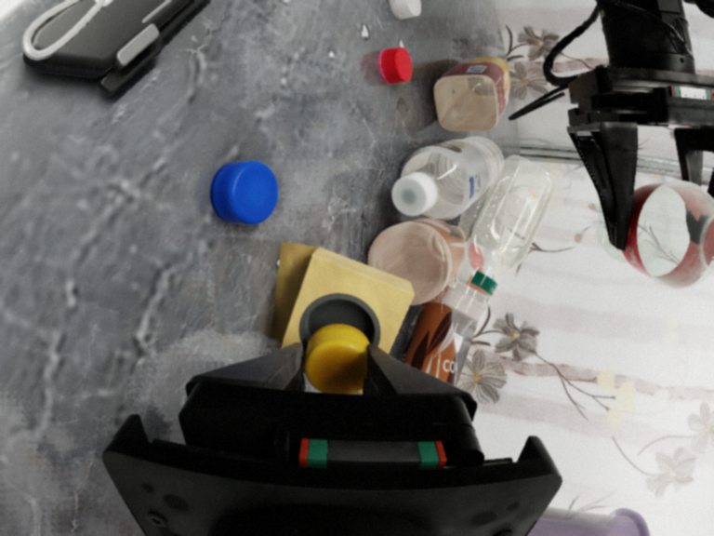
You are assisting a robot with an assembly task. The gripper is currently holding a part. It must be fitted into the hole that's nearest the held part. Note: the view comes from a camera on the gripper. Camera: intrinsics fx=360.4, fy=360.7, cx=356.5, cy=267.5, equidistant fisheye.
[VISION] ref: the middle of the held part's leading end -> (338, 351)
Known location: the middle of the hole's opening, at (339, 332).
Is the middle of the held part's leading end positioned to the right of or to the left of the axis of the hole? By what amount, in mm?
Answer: 1.9 mm right

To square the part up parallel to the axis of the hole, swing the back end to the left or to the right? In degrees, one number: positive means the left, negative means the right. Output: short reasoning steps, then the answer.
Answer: Leading end at (338, 351)
10 mm back along its center line: (338, 363)
If it were straight, that would be at (336, 361)
The difference has a component of 2.3 px to the right
At about 2.24 px/mm, that's 2.3 / 2.24 = 1.0 mm
Its back end leans asin(1.0 / 10) = 6° that way, so its leading end points to the left
Final answer: 6

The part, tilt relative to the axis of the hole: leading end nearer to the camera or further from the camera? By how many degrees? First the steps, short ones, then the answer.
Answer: Leading end at (338, 351)
10 mm back along its center line: (338, 363)
If it were straight, that would be at (336, 361)
The difference has a component of 2.0 px further from the camera
At about 1.97 px/mm, that's 2.0 / 1.97 = 1.0 mm
Its back end leans asin(1.0 / 10) = 6° that way, so its leading end points nearer to the camera
Final answer: 6° nearer

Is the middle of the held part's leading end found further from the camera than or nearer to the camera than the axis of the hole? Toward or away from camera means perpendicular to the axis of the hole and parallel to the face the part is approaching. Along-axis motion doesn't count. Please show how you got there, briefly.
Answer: Leading end at (338, 351), hole at (339, 332)
Gap along the axis ≈ 3.1 mm
Pushed straight in, it lands at (339, 349)
Its miss has a component of 15.9 px further from the camera
Scale that way ≈ 1.92 px/mm
Offset = 15.9 / 1.92 = 8.3 mm
Final answer: further

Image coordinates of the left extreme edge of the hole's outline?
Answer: (305, 324)

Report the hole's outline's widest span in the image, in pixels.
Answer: 70

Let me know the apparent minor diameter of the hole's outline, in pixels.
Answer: 64

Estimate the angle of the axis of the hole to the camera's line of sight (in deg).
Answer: 22

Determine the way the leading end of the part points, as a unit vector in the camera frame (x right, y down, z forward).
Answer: [-0.03, -0.32, 0.95]

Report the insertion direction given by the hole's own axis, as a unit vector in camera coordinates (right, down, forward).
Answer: [0.05, -0.20, 0.98]
